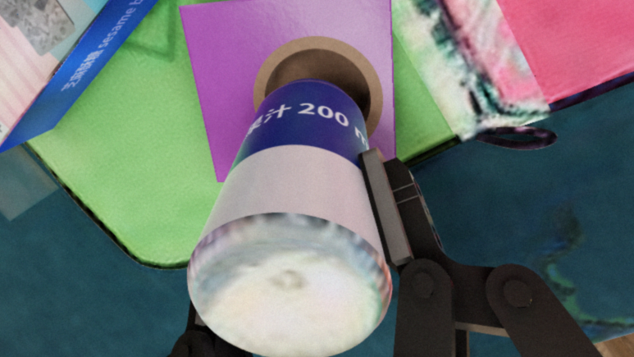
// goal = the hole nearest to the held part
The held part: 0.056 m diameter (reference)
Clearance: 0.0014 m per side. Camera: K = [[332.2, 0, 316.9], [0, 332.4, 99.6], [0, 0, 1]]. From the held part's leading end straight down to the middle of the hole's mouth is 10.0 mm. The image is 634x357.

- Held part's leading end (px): (310, 121)
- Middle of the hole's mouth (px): (316, 101)
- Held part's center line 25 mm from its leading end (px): (307, 147)
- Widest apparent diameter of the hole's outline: 106 px
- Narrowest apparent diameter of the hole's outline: 100 px
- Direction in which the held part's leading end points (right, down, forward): [0.05, -0.43, 0.90]
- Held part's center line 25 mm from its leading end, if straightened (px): (304, 141)
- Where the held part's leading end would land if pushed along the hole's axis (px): (312, 114)
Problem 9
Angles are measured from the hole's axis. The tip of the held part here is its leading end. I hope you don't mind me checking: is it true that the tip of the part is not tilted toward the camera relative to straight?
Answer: No
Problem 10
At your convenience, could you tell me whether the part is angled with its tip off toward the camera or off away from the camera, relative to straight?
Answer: Toward
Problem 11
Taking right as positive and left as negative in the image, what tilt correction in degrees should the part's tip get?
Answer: 5.3°
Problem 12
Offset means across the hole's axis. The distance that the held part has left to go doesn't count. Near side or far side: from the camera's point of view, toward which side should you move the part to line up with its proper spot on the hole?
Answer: Near side
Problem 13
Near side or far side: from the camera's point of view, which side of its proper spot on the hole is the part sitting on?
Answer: Far side
